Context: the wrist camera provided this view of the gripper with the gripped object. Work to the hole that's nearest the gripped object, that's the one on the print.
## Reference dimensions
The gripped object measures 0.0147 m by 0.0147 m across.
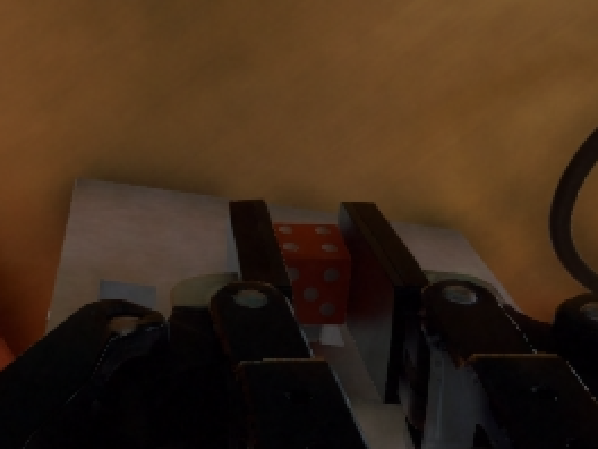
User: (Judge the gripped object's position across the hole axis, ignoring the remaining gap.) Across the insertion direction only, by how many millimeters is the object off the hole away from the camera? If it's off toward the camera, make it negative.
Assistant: -1.7 mm
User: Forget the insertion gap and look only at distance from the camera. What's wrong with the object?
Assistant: Too close to the camera.
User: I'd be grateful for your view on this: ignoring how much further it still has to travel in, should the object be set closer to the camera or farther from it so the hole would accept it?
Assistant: farther
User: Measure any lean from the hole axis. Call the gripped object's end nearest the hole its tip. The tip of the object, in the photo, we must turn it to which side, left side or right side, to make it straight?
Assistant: left
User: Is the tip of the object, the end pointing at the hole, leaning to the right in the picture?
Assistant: Yes
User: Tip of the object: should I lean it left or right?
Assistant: Left.
